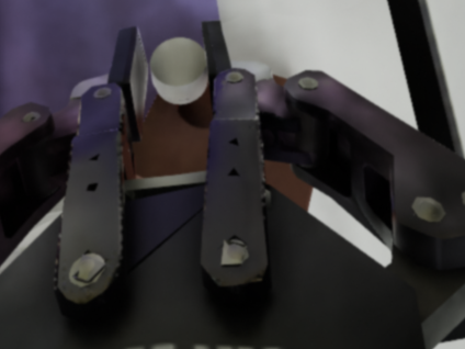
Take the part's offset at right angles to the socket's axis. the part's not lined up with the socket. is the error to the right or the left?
to the left
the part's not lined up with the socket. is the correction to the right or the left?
to the right
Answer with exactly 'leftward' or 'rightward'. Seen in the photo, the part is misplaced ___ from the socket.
leftward
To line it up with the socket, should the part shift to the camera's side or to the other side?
the camera's side
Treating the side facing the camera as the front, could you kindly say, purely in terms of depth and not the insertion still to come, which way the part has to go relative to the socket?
Toward the front
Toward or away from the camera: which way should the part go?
Toward the camera
